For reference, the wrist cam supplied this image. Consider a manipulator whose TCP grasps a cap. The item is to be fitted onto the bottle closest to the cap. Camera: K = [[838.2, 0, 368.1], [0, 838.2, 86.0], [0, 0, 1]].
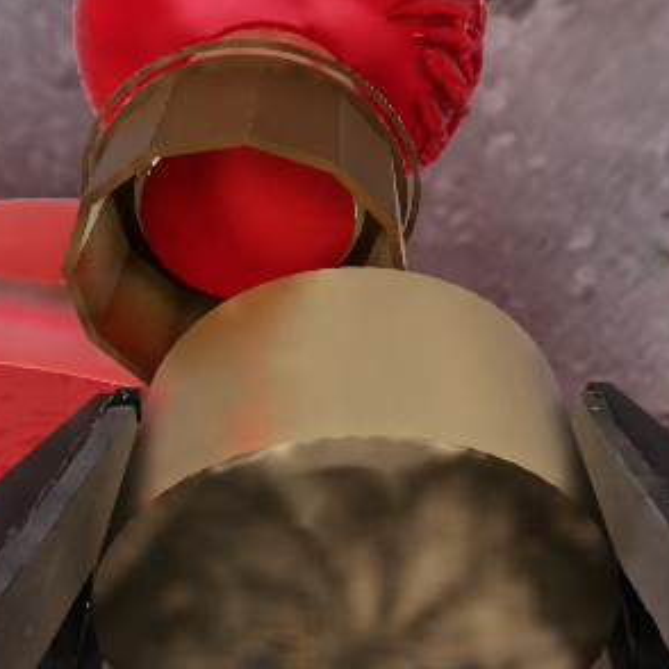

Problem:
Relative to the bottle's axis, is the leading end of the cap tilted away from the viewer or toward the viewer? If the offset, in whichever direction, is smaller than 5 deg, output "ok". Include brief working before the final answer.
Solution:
If it were straight, the cap would be seen about 49° from end-on
It's seen about 48° from end-on
Its rear end leans 49 - 48 = 1° toward the viewer, so its leading end points away from the viewer
Answer: ok

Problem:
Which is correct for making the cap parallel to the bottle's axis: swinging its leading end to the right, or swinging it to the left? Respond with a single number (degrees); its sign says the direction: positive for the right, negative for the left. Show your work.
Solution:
Leading end at (354, 430)
20 mm back along its center line: (357, 602)
If it were straight, that would be at (356, 604)
The difference has a component of 1.1 px to the right
At about 10.64 px/mm, that's 1.1 / 10.64 = 0.1 mm
Its rear end leans asin(0.1 / 20) = 0° that way
Answer: 0

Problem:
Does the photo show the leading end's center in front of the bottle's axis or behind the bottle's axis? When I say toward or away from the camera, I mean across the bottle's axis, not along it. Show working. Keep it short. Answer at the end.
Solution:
Leading end at (354, 430), bottle at (238, 284)
Gap along the axis ≈ 12.2 mm
Pushed straight on, it lands at (353, 353)
Its miss has a component of 62.0 px away from the viewer
Scale that way ≈ 6.18 px/mm
Offset = 62.0 / 6.18 = 10.0 mm
Answer: Behind

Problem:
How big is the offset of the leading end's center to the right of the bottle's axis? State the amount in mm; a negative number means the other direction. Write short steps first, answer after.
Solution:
Leading end at (354, 430), bottle at (238, 284)
Gap along the axis ≈ 12.2 mm
Pushed straight on, it lands at (353, 353)
Its miss has a component of 120.0 px to the right
Scale that way ≈ 8.03 px/mm
Offset = 120.0 / 8.03 = 14.9 mm
Answer: 14.9

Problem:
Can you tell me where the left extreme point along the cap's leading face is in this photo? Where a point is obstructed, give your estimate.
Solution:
(145, 421)

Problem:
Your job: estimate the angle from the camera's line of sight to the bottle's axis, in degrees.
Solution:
40
